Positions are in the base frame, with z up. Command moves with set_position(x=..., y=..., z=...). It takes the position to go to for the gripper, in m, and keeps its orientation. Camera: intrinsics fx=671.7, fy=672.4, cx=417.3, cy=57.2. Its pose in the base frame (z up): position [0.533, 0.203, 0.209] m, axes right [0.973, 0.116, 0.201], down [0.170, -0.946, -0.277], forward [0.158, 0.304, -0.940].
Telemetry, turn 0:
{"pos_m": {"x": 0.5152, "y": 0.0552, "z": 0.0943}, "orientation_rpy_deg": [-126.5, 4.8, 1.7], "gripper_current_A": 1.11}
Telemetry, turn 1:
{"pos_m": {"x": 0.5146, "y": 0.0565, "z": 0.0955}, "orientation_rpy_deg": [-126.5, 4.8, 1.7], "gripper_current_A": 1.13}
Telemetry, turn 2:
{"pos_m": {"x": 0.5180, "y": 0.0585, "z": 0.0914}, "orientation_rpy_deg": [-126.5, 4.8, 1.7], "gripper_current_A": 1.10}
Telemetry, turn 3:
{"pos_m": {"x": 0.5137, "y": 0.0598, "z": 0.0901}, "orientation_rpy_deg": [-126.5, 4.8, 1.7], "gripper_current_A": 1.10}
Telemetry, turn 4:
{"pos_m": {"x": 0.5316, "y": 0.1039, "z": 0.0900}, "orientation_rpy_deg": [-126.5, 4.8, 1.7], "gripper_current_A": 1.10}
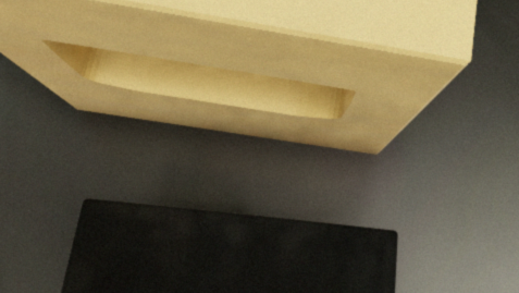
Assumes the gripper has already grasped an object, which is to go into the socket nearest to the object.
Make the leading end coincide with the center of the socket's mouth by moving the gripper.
set_position(x=0.5198, y=0.1302, z=0.0869)
